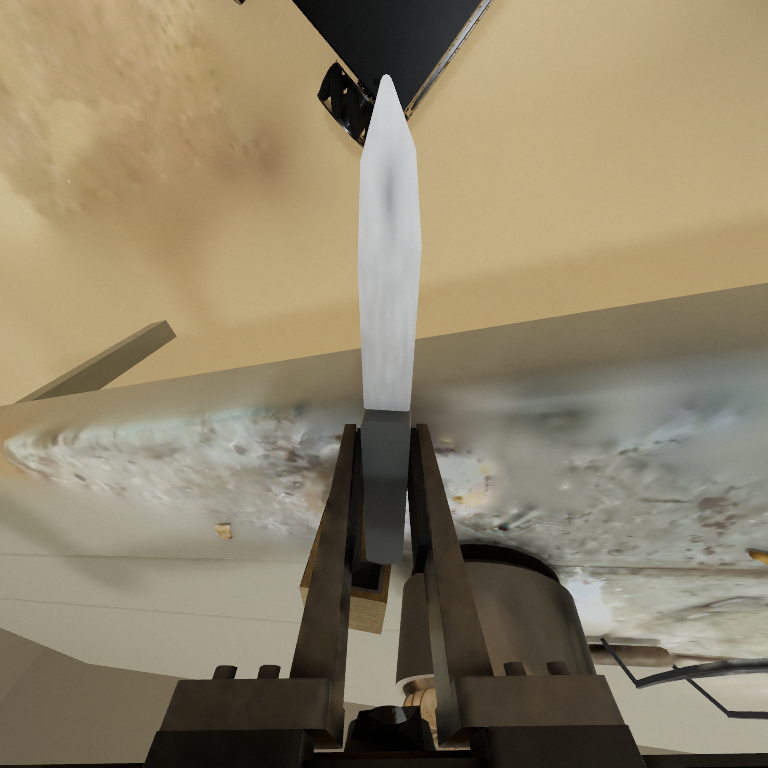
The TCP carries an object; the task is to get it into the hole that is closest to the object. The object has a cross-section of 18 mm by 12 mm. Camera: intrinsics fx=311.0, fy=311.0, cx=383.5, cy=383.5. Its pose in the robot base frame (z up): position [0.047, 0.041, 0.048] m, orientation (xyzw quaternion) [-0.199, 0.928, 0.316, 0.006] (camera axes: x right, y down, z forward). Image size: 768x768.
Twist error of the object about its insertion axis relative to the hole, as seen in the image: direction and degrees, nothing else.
counterclockwise 3.3°
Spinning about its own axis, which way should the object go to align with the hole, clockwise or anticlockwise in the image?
It should go clockwise.
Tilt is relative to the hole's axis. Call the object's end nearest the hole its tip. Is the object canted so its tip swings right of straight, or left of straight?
Right
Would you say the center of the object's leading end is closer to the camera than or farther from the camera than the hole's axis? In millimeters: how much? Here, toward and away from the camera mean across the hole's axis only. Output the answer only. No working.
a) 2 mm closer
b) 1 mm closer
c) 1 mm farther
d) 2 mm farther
d
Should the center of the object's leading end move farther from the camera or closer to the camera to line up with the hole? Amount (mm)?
2 mm closer
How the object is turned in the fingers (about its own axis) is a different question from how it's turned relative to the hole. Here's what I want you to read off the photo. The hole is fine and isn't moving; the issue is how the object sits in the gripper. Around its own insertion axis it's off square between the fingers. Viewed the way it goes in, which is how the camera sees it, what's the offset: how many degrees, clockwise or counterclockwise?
5.2 degrees clockwise
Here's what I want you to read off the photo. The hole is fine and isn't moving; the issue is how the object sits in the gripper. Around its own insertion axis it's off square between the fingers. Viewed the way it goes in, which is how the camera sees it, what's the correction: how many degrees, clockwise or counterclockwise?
5.2 degrees counterclockwise
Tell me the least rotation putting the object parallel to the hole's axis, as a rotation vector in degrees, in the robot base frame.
[1, 0, -4]
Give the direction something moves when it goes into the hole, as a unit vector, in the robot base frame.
[-0.30, 0.95, 0.00]
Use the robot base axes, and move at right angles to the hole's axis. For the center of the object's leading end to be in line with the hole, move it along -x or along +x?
+x
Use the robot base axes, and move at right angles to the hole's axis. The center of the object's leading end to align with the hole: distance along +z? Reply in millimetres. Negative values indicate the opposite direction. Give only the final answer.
3
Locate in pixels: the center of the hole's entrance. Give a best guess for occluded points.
(362, 574)
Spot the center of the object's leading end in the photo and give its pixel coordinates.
(385, 552)
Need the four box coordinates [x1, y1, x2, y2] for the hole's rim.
[343, 559, 381, 590]
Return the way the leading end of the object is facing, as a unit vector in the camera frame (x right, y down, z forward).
[0.00, 0.80, 0.60]
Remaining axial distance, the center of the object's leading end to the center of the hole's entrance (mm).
23 mm
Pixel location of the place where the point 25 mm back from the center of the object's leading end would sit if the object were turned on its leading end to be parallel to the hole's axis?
(388, 526)
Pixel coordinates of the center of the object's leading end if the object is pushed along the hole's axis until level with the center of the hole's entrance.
(382, 571)
